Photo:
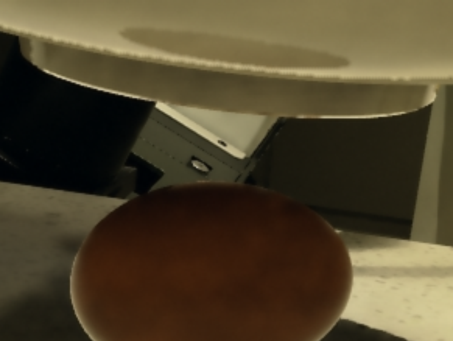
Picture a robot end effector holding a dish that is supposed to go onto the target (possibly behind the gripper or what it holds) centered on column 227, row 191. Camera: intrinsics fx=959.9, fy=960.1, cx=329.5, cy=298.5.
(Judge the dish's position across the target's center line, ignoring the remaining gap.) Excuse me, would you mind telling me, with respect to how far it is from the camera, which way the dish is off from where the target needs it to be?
Too far from the camera
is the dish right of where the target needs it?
no
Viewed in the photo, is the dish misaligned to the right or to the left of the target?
Left
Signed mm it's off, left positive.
1 mm
